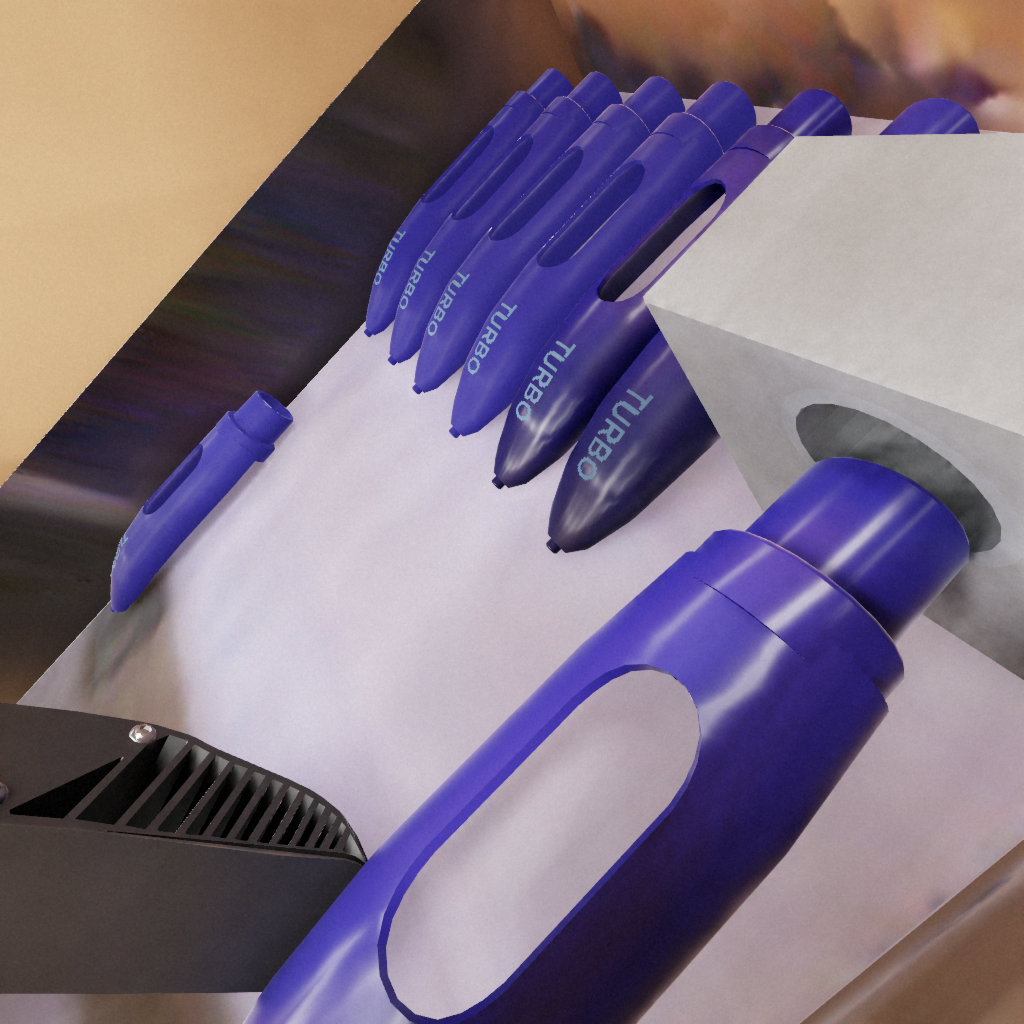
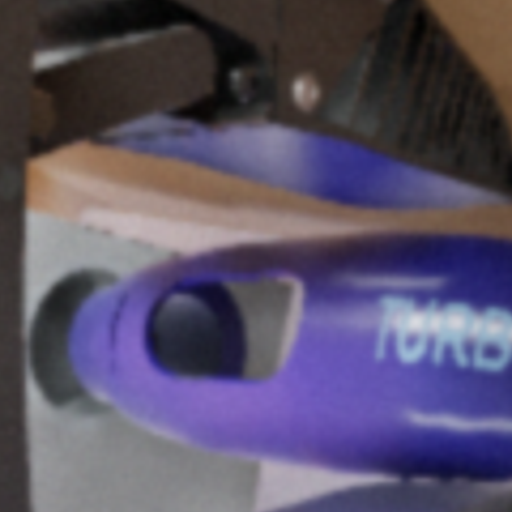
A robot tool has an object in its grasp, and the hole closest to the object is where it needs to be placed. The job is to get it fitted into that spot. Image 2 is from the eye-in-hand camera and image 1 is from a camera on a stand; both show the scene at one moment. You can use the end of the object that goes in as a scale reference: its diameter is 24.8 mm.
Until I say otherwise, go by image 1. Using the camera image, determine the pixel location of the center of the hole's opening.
[885, 477]

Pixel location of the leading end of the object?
[884, 510]

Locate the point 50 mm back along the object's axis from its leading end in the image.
[660, 750]

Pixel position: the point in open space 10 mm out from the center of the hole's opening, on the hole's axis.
[834, 526]

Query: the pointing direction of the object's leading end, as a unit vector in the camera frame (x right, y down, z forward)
[0.70, -0.71, 0.05]

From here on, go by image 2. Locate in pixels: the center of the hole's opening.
[89, 343]

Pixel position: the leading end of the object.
[116, 344]

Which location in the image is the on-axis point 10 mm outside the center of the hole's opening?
[113, 349]

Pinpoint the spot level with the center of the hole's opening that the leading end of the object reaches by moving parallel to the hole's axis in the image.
[111, 343]

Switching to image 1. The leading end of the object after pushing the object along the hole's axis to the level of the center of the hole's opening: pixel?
[895, 499]

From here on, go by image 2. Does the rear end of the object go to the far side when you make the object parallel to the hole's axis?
Yes

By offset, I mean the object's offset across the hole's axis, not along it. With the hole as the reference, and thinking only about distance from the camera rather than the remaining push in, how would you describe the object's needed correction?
Closer to the camera

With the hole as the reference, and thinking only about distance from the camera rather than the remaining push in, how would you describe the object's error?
Further from the camera than the target

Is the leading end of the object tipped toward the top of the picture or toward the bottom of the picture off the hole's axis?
Down

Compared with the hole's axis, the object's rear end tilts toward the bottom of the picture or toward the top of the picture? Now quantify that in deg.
Up, 5.3°

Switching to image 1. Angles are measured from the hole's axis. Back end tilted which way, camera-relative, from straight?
Toward the camera.

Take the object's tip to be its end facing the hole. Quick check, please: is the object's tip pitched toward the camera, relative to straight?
No
